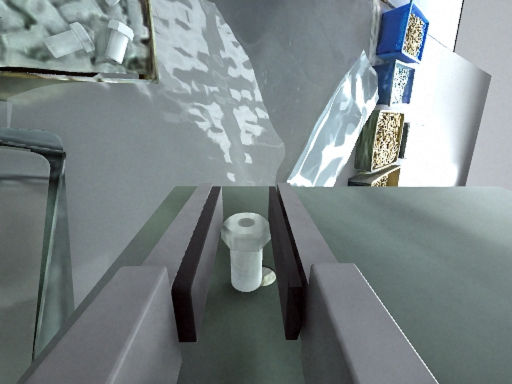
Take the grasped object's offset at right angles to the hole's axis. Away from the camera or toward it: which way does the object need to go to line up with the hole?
away
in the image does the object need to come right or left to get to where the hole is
right
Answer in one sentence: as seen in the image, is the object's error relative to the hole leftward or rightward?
Its error is leftward.
